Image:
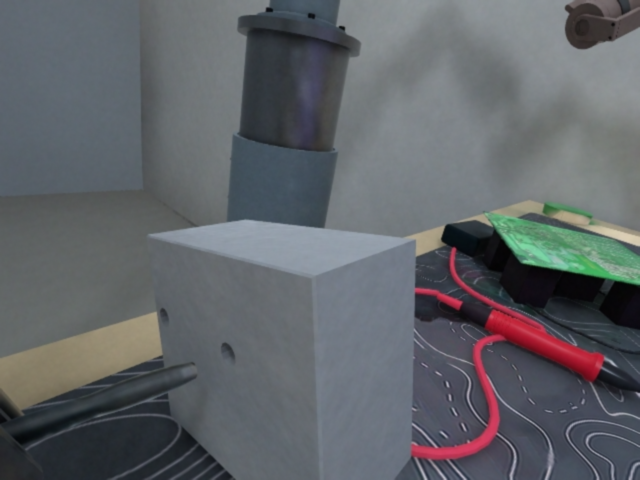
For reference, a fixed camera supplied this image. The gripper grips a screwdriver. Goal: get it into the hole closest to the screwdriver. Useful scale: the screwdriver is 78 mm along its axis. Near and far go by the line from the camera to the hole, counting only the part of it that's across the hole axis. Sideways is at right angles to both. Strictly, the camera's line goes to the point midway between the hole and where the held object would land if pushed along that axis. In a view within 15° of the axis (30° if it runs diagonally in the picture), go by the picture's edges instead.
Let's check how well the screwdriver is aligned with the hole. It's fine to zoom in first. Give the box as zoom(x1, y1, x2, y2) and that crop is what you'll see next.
zoom(70, 270, 250, 450)
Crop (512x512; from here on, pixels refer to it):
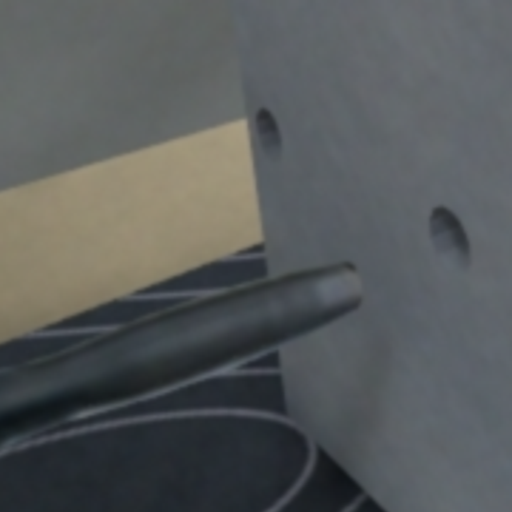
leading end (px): [349, 285]
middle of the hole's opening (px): [449, 241]
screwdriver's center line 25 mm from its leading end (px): [74, 381]
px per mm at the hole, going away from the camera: 4.4
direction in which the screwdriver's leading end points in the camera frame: [0.64, -0.03, 0.77]
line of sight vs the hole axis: 63°
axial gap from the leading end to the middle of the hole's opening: 9.7 mm
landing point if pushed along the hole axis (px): [431, 246]
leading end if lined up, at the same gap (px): [366, 281]

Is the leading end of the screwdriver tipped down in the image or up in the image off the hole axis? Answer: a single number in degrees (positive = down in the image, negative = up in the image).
6

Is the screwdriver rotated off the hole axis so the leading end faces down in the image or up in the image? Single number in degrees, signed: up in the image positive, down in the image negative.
-6

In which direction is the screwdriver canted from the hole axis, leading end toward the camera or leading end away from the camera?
away

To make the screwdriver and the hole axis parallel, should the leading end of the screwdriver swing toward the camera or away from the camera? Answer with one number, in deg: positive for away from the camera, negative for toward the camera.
-6

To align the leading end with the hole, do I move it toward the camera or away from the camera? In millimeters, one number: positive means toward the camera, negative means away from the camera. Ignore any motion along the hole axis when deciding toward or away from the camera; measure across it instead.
4.4

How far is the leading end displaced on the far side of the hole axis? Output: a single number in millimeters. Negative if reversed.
4.4
